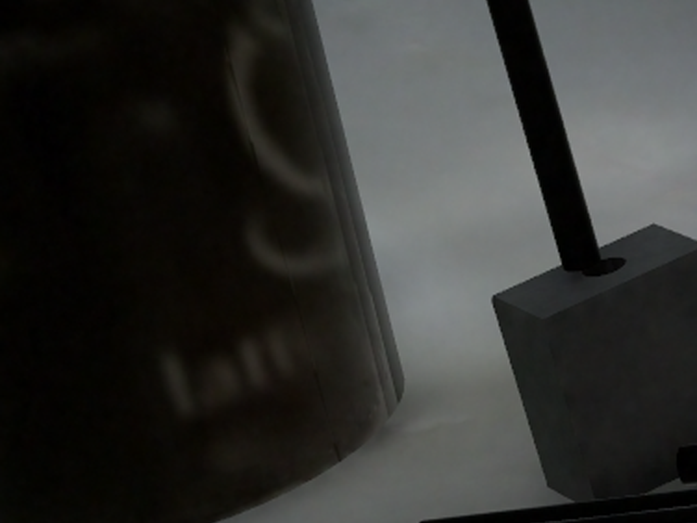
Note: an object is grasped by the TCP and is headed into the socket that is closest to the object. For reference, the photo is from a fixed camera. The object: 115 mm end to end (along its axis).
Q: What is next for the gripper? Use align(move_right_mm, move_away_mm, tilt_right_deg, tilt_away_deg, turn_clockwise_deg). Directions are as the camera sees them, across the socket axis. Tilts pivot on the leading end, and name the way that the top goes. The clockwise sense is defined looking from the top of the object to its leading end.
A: align(2.1, -1.6, 0, 1, 0)
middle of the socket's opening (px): [603, 267]
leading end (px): [582, 263]
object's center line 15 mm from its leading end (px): [545, 133]
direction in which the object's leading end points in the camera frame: [0.25, 0.89, 0.38]

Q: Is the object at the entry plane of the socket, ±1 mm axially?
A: yes
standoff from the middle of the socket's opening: 0.5 mm
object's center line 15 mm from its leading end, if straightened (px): [544, 133]
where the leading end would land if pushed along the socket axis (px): [583, 267]
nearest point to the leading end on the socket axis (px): [602, 262]
